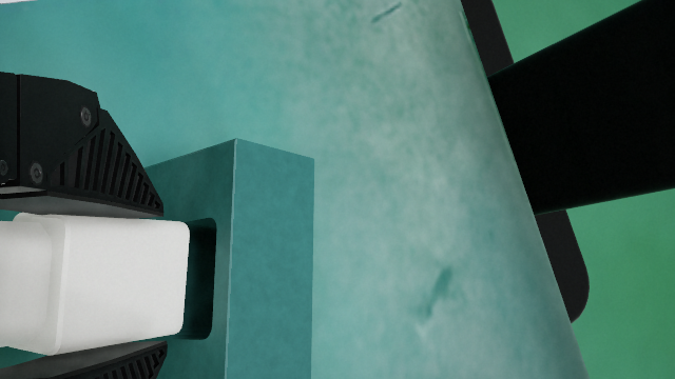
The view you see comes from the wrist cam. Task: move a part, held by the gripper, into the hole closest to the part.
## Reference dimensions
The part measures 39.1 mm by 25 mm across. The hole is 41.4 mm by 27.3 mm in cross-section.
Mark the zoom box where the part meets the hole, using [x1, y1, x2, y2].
[0, 9, 370, 379]
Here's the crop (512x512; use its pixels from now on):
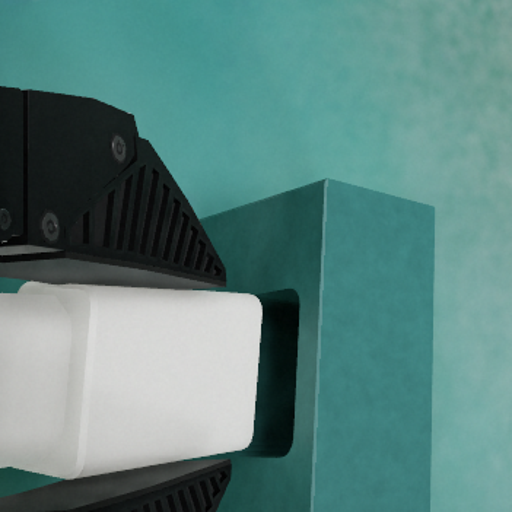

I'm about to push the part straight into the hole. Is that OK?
Not yet. Swing the part's back end 5° up in the image and 17° away from the camera, pivoting on its leading end. Roll it 8° counterclockwise, as seen from its back end. Shift the part 11 mm towards the camera. Then push it straight in.

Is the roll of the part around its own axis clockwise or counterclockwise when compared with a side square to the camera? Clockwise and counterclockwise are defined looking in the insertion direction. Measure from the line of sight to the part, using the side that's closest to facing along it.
clockwise

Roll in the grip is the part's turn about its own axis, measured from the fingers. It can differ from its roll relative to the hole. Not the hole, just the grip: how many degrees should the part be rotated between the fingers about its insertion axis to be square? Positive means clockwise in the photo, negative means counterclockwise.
-8°

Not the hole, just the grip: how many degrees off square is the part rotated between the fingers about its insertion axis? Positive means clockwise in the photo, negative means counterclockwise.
8°
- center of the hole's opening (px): [264, 373]
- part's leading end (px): [222, 368]
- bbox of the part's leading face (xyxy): [179, 289, 266, 451]
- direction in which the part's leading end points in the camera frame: [0.45, 0.08, 0.89]
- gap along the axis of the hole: 6 mm
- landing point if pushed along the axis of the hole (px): [241, 369]
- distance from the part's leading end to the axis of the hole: 11 mm
